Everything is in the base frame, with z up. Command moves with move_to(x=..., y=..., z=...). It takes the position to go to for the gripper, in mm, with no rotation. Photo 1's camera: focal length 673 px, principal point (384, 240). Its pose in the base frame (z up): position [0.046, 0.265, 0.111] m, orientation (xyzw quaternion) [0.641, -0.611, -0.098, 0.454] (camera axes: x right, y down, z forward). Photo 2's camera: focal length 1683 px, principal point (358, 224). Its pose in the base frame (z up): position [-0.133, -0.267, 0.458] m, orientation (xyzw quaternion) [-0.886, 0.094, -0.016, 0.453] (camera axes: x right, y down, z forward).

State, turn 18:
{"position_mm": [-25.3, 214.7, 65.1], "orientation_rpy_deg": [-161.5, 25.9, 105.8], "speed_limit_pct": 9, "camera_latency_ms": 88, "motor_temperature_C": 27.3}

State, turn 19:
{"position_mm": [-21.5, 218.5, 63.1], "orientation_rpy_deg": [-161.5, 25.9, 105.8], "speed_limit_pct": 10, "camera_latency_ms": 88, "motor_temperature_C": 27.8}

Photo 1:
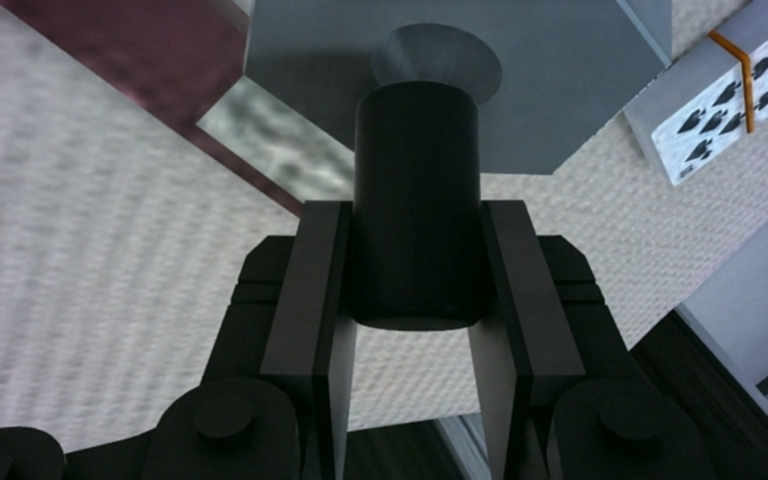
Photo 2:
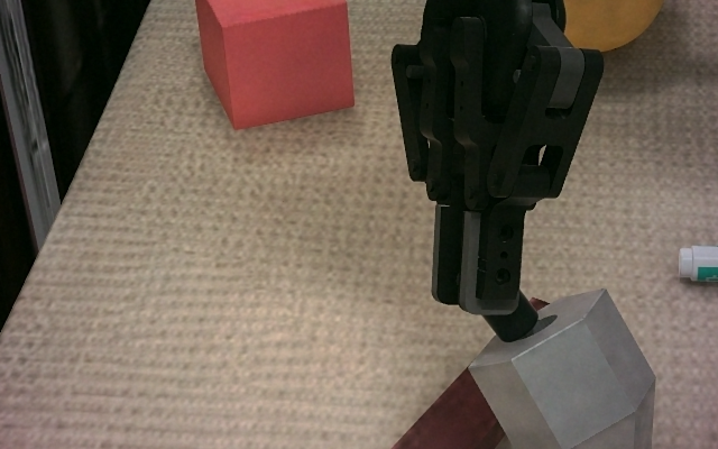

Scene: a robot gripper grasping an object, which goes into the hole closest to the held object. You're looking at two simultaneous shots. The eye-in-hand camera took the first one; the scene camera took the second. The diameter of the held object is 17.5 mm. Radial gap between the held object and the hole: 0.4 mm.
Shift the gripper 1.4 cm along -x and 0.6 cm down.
move_to(x=-35.5, y=218.5, z=57.1)
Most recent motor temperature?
27.8 C
